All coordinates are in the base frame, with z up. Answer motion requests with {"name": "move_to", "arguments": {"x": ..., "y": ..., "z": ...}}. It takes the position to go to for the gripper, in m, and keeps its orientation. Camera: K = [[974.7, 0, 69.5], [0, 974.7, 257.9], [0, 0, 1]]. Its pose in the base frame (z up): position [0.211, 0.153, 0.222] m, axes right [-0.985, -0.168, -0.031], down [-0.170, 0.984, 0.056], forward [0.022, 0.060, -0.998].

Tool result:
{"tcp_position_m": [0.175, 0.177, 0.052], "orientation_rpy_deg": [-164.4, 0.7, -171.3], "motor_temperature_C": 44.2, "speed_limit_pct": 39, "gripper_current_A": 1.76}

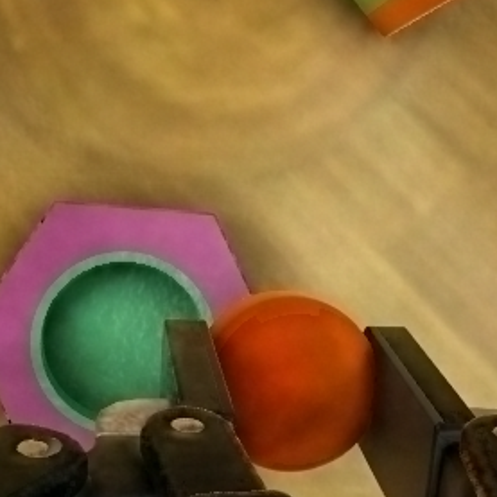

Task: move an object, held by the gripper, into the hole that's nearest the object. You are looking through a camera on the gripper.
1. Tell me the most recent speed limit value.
39%
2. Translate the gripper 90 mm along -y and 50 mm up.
{"name": "move_to", "arguments": {"x": 0.175, "y": 0.087, "z": 0.102}}
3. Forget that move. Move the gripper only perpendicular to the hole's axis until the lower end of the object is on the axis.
{"name": "move_to", "arguments": {"x": 0.201, "y": 0.181, "z": 0.052}}
